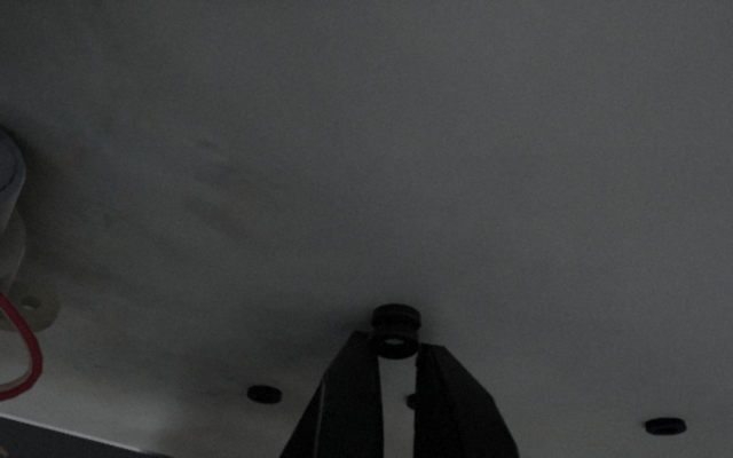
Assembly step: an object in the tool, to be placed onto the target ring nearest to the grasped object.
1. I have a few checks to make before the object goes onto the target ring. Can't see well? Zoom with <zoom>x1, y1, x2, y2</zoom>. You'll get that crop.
<zoom>310, 290, 430, 410</zoom>
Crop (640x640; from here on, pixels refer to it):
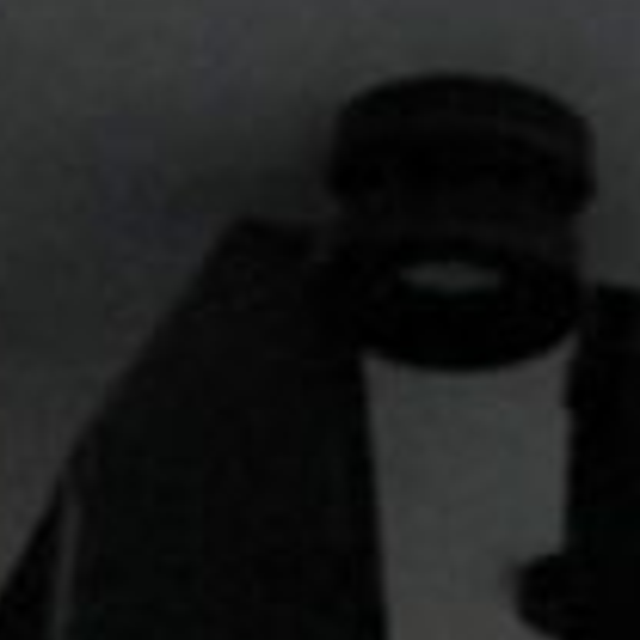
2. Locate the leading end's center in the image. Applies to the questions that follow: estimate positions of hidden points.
(451, 252)
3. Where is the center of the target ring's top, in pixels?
(459, 188)
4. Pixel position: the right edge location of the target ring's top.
(596, 196)
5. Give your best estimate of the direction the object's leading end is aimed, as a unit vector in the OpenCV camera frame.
[0.06, -0.71, 0.71]
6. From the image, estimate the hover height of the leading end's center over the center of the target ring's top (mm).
1.7 mm
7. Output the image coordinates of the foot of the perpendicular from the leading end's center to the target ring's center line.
(457, 233)
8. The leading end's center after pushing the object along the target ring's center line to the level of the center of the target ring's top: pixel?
(453, 208)
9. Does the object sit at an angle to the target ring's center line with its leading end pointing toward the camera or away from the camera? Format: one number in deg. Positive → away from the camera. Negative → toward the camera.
+6.8
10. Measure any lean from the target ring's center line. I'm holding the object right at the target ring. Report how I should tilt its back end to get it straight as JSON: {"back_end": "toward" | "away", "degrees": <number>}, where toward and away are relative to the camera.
{"back_end": "away", "degrees": 6.8}
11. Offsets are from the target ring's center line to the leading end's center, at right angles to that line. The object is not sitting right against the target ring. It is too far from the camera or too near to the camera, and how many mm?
Too far from the camera, by 1.6 mm.
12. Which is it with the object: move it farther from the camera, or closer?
Move it closer to the camera, 1.6 mm.
